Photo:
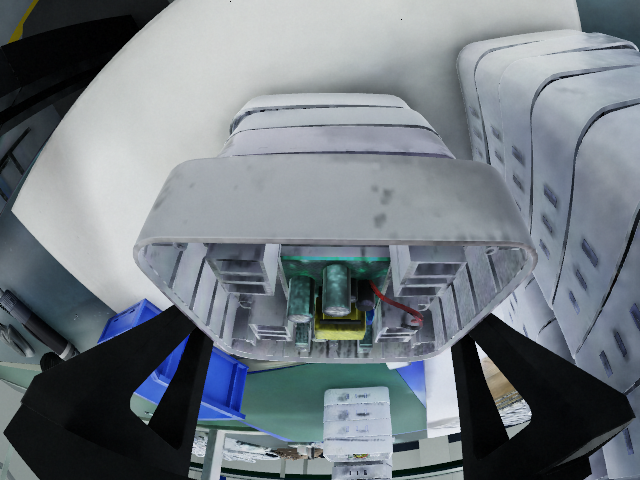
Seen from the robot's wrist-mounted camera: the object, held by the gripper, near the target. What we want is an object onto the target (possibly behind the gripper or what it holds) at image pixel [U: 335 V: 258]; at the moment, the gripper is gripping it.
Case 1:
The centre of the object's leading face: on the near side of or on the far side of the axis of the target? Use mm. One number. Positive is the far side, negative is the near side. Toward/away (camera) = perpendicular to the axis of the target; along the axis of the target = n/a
-13
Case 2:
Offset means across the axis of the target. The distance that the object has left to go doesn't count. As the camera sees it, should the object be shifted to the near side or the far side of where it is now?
the far side
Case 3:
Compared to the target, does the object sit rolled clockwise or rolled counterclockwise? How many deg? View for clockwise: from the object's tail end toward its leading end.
clockwise, 1°
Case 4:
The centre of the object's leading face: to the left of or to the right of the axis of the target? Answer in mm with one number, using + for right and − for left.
0
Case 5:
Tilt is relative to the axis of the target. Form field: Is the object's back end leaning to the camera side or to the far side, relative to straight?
The back end leans 13° to the far side.
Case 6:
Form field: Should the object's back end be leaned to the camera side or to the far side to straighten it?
The back end should be leaned 13° to the camera side.
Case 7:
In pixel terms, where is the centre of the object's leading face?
[335, 262]
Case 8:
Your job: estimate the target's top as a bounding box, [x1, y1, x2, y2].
[193, 154, 475, 320]
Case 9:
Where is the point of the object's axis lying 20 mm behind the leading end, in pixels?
[334, 317]
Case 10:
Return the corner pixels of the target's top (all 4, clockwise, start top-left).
[193, 157], [475, 154], [423, 320], [247, 320]
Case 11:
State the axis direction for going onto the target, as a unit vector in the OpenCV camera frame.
[0.03, -0.66, 0.75]
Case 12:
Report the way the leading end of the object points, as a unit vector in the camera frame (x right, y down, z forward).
[0.04, -0.81, 0.58]
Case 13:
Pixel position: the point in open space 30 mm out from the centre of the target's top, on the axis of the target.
[335, 321]
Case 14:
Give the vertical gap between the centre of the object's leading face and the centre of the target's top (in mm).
15 mm
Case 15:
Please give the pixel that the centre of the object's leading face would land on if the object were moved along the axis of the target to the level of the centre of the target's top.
[335, 235]
